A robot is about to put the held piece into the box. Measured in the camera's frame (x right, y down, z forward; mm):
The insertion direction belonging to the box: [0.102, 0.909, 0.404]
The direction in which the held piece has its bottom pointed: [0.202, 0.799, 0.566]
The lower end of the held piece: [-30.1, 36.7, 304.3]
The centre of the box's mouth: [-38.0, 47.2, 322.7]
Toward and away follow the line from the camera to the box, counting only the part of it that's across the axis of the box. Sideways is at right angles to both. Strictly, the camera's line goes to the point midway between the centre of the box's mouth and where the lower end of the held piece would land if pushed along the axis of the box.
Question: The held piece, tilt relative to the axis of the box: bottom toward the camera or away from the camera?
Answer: Away

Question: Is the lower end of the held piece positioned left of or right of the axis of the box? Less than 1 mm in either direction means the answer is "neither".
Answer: Right

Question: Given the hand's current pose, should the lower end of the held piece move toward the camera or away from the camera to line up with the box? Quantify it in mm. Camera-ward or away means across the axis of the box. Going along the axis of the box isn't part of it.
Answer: Away, 14.1 mm

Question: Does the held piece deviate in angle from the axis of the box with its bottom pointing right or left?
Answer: Right
